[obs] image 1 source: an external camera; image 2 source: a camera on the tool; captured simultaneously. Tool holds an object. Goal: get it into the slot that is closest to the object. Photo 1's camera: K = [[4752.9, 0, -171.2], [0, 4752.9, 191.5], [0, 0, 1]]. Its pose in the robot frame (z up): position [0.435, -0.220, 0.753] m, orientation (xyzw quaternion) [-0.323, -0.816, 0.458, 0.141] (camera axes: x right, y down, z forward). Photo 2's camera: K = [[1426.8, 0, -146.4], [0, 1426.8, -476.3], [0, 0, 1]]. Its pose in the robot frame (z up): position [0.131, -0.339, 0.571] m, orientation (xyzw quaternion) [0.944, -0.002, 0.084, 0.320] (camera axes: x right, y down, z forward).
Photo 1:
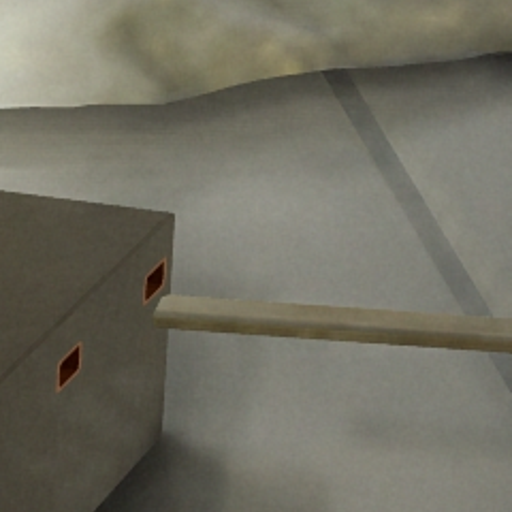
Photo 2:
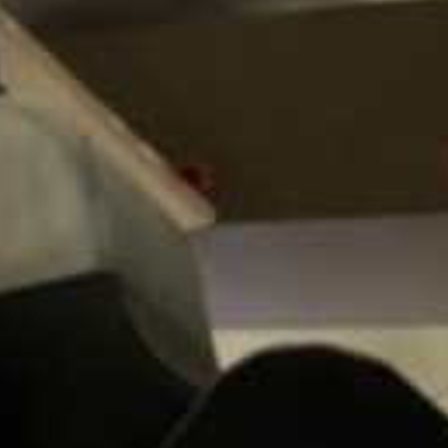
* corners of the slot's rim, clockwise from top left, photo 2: [144, 168], [201, 164], [202, 187], [145, 190]
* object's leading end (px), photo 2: [193, 221]
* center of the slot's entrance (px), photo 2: [173, 178]
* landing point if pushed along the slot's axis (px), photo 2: [220, 253]
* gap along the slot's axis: 9.6 mm
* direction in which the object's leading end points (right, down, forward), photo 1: [-0.96, -0.06, 0.28]
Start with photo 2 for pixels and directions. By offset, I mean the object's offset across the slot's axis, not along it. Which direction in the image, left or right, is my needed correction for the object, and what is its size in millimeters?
Left, 3.8 mm
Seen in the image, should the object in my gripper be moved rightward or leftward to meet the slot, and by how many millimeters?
Leftward, 3.8 mm
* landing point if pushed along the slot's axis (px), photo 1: [58, 297]
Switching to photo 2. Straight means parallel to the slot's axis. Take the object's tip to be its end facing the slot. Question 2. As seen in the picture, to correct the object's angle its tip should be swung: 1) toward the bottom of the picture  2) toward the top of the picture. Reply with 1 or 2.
1
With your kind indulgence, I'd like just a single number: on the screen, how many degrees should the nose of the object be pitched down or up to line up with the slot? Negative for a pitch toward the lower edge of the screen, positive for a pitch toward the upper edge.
-2.8°
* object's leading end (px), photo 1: [157, 311]
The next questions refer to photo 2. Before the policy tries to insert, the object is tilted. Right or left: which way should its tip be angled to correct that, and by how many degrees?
Left, 3.2 degrees
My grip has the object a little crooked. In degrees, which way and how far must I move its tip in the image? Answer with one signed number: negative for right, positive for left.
3.2°
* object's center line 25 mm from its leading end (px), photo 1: [426, 328]
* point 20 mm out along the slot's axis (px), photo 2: [113, 104]
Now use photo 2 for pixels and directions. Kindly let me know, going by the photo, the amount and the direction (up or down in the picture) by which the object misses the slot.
Down, 8.8 mm
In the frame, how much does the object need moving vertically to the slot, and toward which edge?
8.8 mm, toward the top edge
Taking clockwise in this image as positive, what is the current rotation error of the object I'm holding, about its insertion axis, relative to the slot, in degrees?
-8.2°
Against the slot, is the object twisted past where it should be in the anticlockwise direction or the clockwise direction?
anticlockwise
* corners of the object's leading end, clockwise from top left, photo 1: [163, 293], [164, 305], [151, 329], [151, 316]
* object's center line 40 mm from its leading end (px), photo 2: [33, 80]
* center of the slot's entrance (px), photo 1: [69, 366]
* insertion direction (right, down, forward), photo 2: [0.45, 0.66, 0.60]
